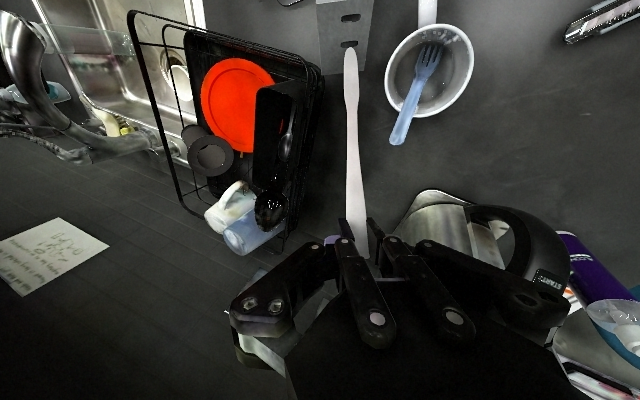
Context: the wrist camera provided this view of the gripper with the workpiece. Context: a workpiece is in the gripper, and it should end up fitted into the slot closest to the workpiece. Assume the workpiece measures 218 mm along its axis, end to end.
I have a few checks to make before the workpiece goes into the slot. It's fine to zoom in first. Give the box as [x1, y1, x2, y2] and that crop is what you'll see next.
[300, 0, 400, 100]
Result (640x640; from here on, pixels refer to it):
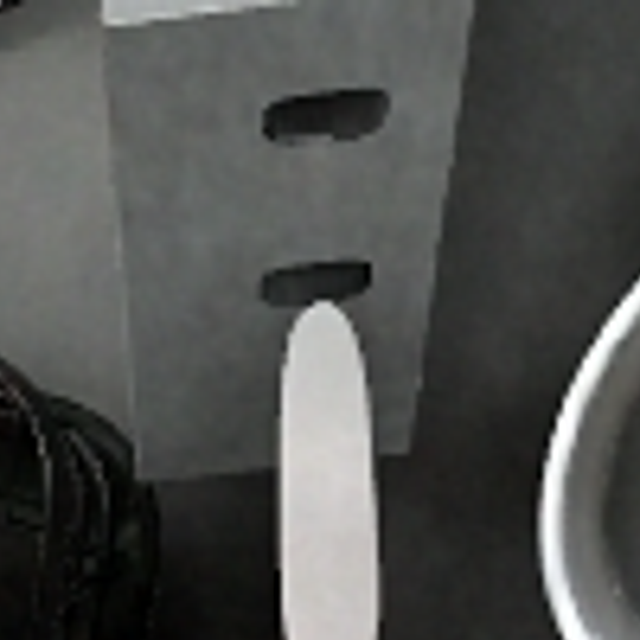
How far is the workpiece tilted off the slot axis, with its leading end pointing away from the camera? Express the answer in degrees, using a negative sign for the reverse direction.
-1
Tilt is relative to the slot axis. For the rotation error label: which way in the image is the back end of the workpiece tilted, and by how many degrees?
Left, 5°
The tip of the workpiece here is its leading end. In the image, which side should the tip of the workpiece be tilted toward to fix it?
Left
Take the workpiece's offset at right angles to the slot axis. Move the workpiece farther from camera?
Yes
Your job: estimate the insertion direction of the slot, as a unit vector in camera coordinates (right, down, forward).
[-0.06, -0.94, 0.33]
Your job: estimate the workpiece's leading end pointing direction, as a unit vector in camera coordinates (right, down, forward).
[0.02, -0.96, 0.29]
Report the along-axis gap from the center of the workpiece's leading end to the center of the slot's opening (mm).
15.8 mm
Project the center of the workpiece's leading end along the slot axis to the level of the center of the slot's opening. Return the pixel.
(311, 243)
